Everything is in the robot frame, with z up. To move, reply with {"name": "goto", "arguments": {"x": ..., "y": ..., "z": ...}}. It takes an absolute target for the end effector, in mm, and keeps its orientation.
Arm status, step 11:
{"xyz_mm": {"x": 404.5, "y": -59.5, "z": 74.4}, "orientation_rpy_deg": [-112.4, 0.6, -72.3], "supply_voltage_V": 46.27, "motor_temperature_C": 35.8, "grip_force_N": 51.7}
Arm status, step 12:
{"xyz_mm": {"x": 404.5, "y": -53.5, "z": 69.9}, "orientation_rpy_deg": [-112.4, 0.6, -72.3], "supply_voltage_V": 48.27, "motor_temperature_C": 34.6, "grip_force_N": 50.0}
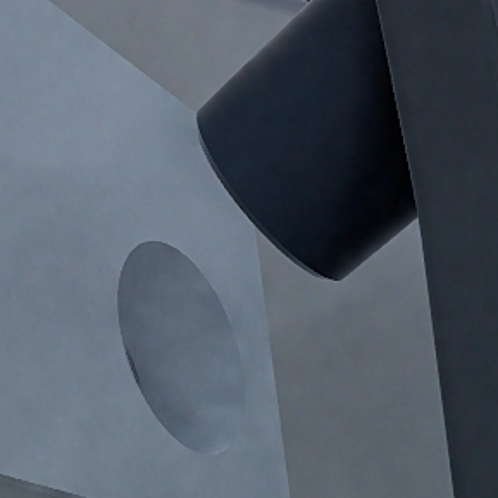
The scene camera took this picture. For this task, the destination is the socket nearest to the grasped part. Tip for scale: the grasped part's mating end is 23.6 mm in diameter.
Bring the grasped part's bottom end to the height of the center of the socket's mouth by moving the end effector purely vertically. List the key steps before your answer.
Now at {"x": 404.5, "y": -53.5, "z": 69.9}
Move by {"x": 0.0, "y": 0.0, "z": -13.3}
x: 404.5 + 0.0 = 404.5
y: -53.5 + 0.0 = -53.5
z: 69.9 - 13.3 = 56.6
So: {"name": "goto", "arguments": {"x": 404.5, "y": -53.5, "z": 56.6}}

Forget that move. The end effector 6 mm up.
{"name": "goto", "arguments": {"x": 404.5, "y": -53.5, "z": 75.9}}

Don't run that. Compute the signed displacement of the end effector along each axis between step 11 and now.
{"x": 0.0, "y": 6.0, "z": -4.5}
